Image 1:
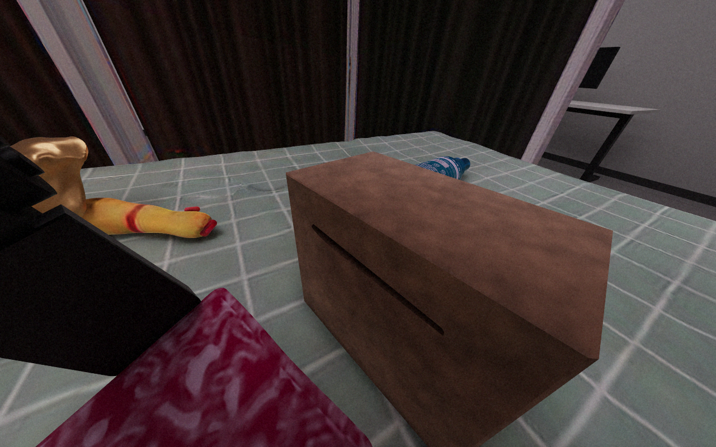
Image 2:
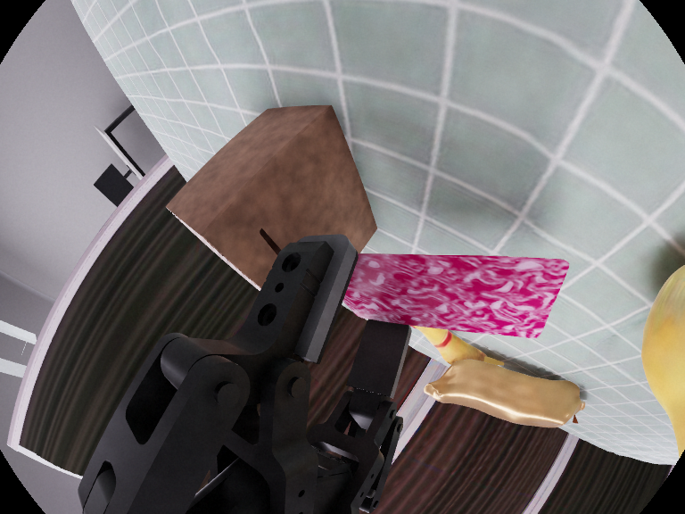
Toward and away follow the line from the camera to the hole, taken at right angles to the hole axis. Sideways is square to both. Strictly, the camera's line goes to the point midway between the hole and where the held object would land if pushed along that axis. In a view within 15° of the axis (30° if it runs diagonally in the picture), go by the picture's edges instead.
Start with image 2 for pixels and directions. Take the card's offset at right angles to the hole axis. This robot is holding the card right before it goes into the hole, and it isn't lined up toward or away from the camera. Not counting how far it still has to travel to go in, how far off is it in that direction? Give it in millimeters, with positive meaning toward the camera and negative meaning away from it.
+6.6 mm
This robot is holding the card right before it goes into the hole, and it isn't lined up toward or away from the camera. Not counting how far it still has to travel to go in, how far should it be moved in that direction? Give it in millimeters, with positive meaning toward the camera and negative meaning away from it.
-6.6 mm
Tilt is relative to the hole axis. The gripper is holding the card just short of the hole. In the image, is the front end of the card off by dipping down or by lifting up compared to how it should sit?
down
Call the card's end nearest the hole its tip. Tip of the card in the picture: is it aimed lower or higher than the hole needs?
lower
